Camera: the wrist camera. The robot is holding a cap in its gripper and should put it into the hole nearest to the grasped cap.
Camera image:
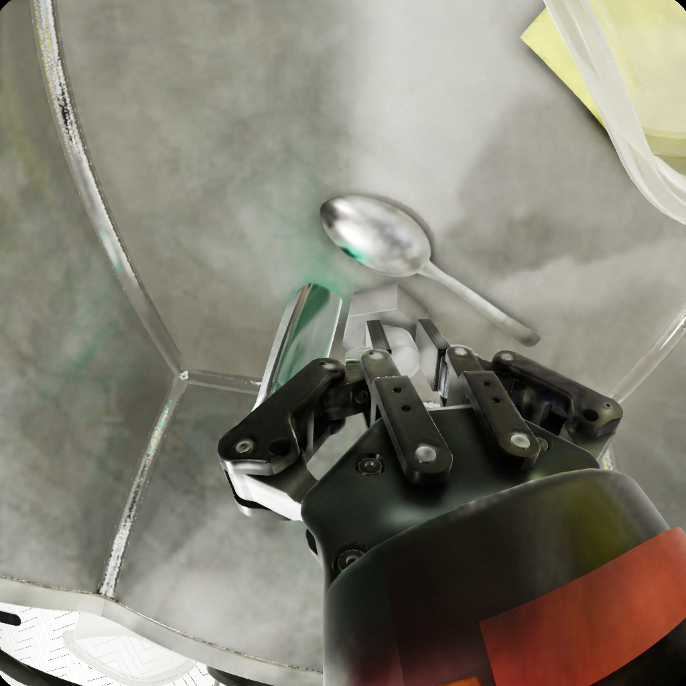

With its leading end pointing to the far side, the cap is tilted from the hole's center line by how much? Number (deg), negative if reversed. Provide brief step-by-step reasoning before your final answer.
Leading end at [392, 345]
10 mm back along its center line: [396, 355]
If it were straight, that would be at [391, 359]
The difference has a component of 3.4 px to the near side
At about 1.17 px/mm, that's 3.4 / 1.17 = 2.9 mm
Its back end leans asin(2.9 / 10) = 17° that way, so its leading end points to the far side
So: 17
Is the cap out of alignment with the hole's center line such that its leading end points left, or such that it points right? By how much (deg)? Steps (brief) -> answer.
Leading end at [392, 345]
10 mm back along its center line: [396, 355]
If it were straight, that would be at [391, 359]
The difference has a component of 4.6 px right
At about 1.88 px/mm, that's 4.6 / 1.88 = 2.4 mm
Its back end leans asin(2.4 / 10) = 14° that way, so its leading end points left
So: left, 14°
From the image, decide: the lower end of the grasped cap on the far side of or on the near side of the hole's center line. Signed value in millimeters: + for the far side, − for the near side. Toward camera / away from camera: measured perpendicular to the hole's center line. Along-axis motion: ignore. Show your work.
Leading end at [392, 345], hole at [384, 340]
Gap along the axis ≈ 4.4 mm
Pushed straight in, it lands at [392, 339]
Its miss has a component of 1.6 px to the near side
Scale that way ≈ 1.17 px/mm
Offset = 1.6 / 1.17 = 1.4 mm
So: -1.4
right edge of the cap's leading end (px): [412, 344]
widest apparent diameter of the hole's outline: 45 px
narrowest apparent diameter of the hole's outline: 30 px
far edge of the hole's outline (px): [383, 354]
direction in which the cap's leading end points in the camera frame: [-0.09, -0.53, 0.85]
